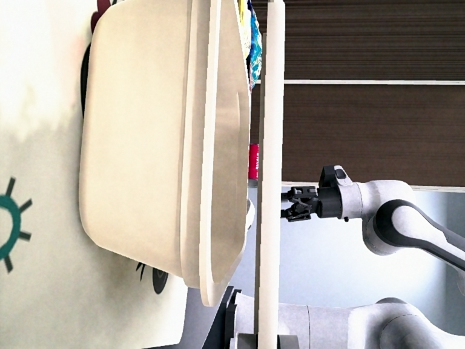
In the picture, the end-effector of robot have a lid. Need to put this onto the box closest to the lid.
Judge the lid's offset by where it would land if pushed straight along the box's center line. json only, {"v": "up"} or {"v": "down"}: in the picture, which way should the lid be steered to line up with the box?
{"v": "up"}
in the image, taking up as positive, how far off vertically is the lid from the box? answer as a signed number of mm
-18.9 mm
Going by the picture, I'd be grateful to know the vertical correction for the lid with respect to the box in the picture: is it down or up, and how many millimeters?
Up, 18.9 mm
